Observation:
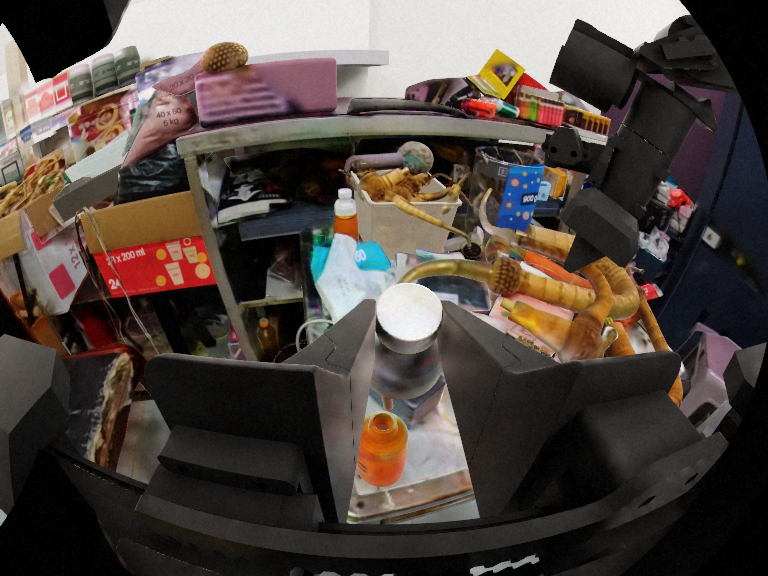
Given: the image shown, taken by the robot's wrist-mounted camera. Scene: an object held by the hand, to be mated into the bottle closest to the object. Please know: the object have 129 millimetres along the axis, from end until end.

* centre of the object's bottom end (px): x=388, y=406
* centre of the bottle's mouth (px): x=383, y=421
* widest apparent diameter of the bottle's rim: 20 px
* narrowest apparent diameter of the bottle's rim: 17 px
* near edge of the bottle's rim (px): x=382, y=430
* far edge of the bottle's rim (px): x=383, y=413
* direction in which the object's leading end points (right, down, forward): [-0.03, 0.58, 0.82]
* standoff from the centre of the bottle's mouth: 24.0 mm
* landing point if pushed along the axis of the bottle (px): x=387, y=422

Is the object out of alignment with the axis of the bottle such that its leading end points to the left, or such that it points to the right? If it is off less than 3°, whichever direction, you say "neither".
neither

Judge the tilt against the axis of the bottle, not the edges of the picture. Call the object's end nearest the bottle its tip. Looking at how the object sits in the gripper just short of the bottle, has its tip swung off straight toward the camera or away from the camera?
Its tip has swung 17° away from the camera.

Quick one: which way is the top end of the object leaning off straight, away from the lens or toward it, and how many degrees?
Toward the lens, 17°

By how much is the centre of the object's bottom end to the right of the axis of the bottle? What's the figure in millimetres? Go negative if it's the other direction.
2.9

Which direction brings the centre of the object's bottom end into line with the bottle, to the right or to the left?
left
